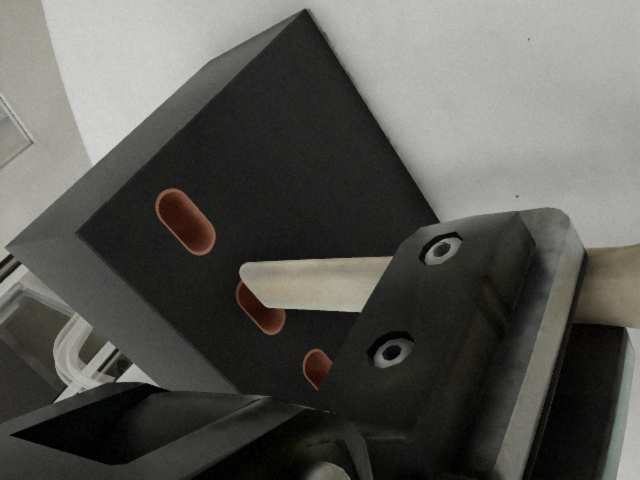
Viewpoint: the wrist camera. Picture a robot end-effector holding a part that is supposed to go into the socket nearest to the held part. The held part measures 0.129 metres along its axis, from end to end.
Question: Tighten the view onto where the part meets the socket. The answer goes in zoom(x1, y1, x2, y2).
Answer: zoom(160, 170, 420, 430)
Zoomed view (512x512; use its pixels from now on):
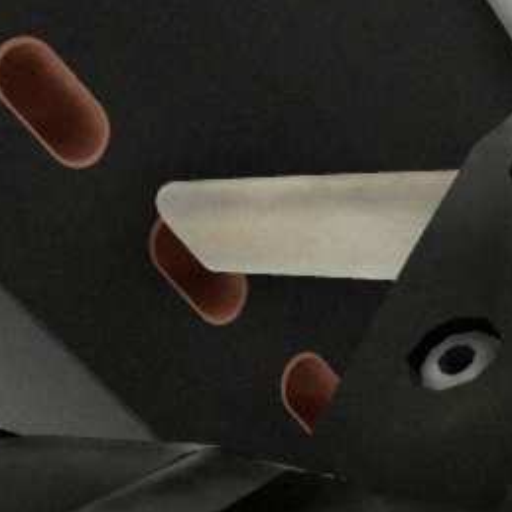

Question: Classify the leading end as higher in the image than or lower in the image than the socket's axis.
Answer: higher

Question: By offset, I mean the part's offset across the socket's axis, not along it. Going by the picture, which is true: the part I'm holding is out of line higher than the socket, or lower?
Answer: higher

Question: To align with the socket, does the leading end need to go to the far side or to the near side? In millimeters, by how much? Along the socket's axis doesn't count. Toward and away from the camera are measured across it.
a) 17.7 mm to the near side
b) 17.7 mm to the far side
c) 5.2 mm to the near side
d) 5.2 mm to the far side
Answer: d

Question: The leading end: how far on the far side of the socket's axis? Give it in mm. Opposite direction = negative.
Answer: -5.2

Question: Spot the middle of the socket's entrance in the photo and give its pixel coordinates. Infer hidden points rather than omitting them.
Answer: (200,266)

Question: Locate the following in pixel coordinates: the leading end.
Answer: (190,226)

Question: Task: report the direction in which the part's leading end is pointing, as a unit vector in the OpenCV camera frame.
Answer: [-0.67, 0.05, 0.74]

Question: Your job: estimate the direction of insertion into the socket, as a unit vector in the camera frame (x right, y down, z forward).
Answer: [-0.68, 0.07, 0.73]

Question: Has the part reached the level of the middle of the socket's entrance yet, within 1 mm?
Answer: no

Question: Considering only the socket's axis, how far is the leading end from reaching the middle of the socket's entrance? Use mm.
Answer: 5.0 mm

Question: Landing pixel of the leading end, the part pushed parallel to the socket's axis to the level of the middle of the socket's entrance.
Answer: (165,227)

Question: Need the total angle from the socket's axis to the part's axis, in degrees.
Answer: 1

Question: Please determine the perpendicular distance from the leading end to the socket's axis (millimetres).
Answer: 7.0
